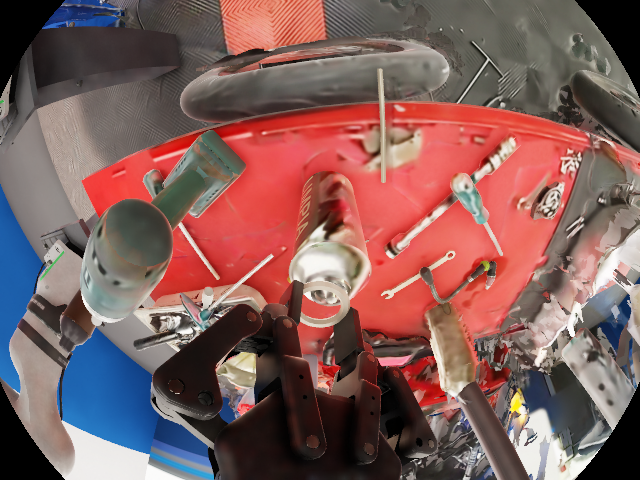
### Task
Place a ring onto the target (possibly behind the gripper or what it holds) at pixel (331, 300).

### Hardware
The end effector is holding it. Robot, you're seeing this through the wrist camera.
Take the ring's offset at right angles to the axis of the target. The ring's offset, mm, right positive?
-7.9 mm

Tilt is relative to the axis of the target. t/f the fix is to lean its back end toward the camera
false

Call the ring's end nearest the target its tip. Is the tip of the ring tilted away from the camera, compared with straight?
Yes

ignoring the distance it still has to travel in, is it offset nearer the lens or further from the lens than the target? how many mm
nearer the lens, 4.4 mm

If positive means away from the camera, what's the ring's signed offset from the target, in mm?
-4.4 mm

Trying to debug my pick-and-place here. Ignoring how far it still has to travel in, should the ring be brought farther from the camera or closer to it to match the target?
Farther
